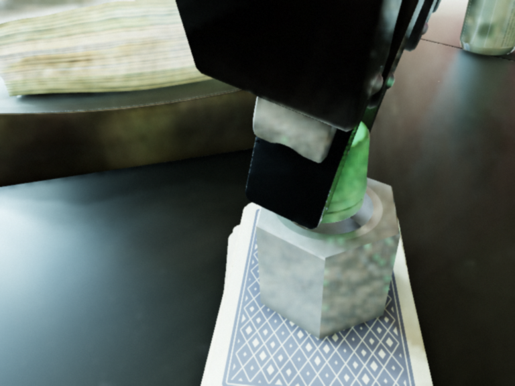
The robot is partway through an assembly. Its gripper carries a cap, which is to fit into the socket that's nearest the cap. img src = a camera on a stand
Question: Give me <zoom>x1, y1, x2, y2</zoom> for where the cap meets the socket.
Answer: <zoom>220, 110, 420, 310</zoom>
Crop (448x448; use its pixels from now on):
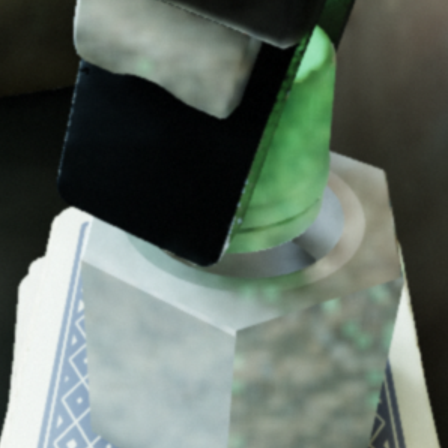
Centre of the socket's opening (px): (240, 210)
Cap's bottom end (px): (226, 194)
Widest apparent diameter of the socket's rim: 204 px
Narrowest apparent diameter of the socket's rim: 123 px
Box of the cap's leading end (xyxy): [132, 143, 322, 254]
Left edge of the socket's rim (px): (140, 203)
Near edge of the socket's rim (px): (237, 277)
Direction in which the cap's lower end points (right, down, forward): [0.07, 0.81, 0.58]
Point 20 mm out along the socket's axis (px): (249, 79)
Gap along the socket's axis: 1.3 mm
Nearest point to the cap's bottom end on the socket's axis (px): (241, 202)
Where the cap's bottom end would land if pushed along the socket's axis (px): (225, 202)
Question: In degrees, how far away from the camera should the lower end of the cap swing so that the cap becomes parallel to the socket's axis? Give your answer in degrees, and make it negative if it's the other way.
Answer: 1
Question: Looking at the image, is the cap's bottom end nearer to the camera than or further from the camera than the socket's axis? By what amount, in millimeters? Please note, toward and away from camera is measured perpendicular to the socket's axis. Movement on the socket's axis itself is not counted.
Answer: Further, 1.5 mm
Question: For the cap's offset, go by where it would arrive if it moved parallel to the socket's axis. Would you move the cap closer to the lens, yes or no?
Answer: Yes
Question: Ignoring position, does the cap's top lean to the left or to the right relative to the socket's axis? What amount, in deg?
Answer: Left, 2°
